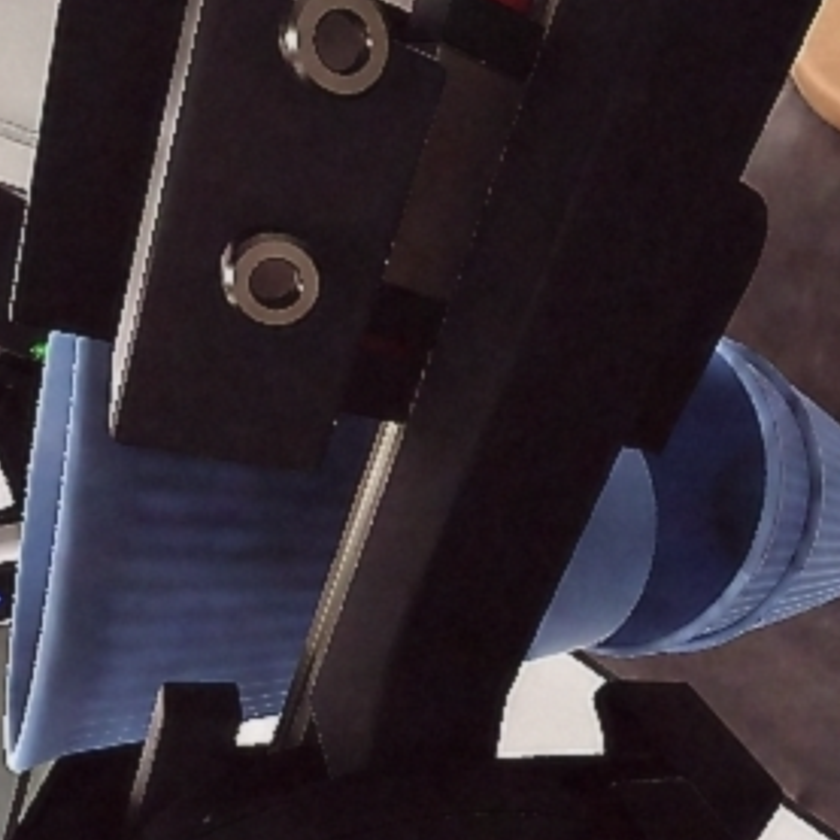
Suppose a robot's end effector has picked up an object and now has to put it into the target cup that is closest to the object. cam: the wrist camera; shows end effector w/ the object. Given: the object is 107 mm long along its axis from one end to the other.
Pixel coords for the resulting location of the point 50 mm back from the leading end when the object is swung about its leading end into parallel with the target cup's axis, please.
(401, 508)
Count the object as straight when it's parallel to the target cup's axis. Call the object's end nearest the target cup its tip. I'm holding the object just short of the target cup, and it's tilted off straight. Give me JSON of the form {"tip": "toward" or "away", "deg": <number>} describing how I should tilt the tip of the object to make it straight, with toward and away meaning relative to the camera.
{"tip": "away", "deg": 11}
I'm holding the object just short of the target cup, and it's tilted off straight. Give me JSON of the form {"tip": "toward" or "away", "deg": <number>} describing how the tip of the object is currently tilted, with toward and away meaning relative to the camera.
{"tip": "toward", "deg": 11}
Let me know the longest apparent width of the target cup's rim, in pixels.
328 px
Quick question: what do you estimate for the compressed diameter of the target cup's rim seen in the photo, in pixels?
271 px
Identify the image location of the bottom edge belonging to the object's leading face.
(555, 645)
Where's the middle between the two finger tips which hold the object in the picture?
(201, 465)
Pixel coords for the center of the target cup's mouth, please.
(606, 477)
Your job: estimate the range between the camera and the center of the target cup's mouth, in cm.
18.1 cm
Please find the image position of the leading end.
(568, 525)
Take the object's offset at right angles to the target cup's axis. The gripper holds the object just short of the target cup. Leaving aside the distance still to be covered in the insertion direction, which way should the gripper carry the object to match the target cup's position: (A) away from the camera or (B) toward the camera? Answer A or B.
B
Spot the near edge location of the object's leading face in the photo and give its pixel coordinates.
(659, 542)
